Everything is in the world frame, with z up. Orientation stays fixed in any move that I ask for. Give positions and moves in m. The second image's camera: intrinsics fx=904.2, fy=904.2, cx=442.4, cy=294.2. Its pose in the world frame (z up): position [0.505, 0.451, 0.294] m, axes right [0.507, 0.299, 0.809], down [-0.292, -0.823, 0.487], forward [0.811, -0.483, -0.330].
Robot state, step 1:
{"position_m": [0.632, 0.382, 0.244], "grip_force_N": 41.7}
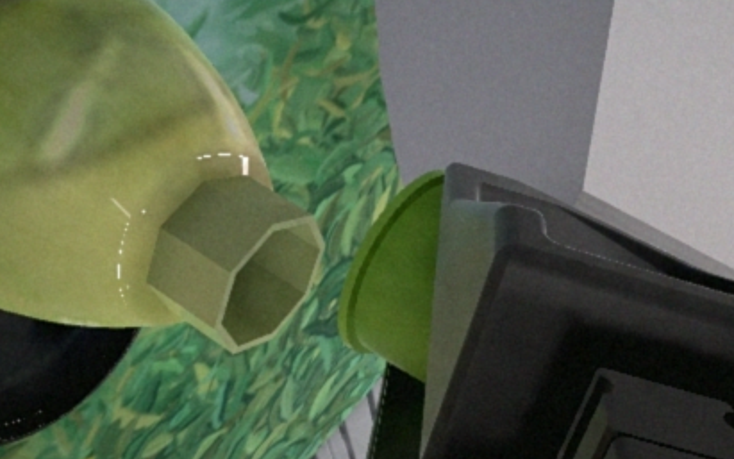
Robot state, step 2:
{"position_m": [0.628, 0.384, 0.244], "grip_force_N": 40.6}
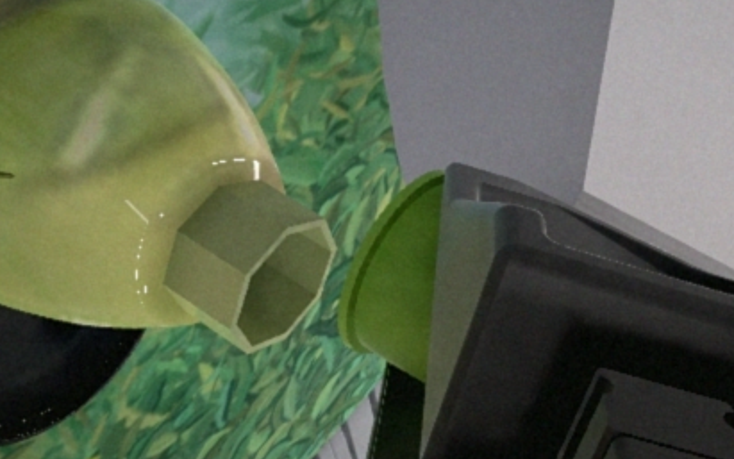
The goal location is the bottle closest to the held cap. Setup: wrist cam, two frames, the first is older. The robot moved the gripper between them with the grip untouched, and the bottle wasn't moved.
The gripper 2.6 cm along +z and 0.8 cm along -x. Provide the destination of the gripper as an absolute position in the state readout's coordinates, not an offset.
[0.620, 0.384, 0.270]
